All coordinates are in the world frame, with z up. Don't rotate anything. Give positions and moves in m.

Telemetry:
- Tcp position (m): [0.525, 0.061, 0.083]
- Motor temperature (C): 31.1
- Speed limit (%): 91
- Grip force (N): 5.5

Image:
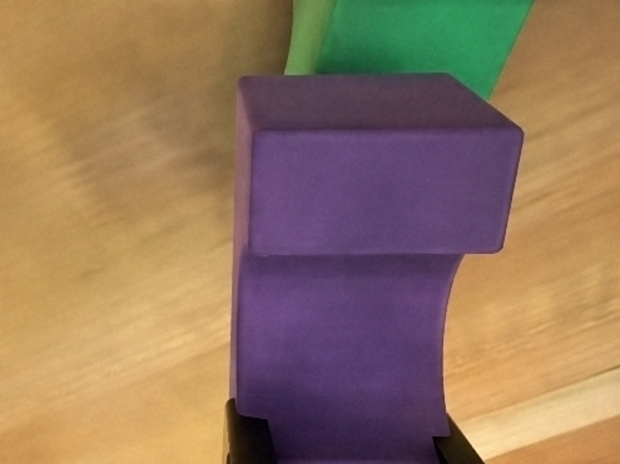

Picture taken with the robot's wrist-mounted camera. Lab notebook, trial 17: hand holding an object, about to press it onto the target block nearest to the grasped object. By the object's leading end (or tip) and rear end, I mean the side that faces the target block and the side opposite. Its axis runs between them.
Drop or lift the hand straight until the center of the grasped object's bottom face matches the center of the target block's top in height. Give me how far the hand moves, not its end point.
[0.000, 0.000, -0.021]
